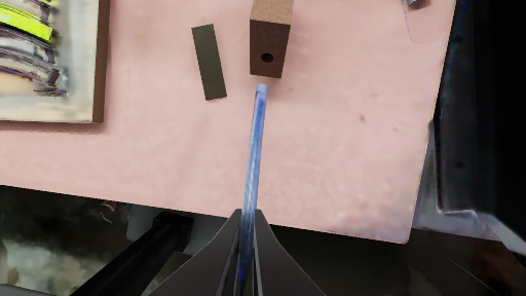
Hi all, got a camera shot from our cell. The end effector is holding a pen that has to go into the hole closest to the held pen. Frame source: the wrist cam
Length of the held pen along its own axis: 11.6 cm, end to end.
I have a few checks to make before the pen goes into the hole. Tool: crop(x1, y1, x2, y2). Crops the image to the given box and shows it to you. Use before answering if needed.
crop(210, 40, 320, 150)
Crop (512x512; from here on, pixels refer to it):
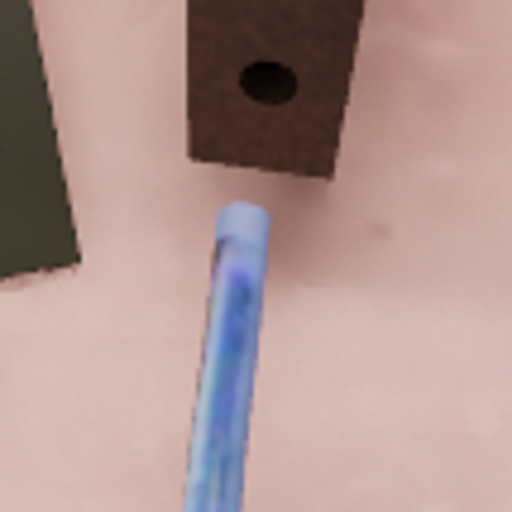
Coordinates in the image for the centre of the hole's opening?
(269, 83)
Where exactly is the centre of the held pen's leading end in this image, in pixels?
(243, 219)
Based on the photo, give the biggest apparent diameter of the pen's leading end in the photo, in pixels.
54 px
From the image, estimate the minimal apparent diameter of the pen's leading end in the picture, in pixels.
32 px
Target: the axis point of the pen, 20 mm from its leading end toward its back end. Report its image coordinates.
(231, 347)
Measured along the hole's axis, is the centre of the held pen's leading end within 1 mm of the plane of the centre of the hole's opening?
no
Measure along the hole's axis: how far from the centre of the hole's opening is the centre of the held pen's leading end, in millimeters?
22.4 mm
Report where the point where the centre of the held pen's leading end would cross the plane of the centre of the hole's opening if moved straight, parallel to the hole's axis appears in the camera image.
(263, 98)
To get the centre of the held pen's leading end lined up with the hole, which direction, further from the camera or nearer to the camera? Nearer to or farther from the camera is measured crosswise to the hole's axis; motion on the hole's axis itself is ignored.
nearer
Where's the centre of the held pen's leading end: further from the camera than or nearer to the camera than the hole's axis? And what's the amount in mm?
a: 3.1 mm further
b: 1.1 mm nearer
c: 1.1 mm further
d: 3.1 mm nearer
a
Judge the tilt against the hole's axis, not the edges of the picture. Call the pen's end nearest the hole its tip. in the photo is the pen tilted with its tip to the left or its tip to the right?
left
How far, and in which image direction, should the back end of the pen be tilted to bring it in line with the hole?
3° to the left
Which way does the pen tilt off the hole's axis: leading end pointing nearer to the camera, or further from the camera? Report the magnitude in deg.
nearer, 4°
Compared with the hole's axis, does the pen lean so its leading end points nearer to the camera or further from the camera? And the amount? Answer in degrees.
nearer, 4°
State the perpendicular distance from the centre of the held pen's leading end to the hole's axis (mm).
3.1 mm
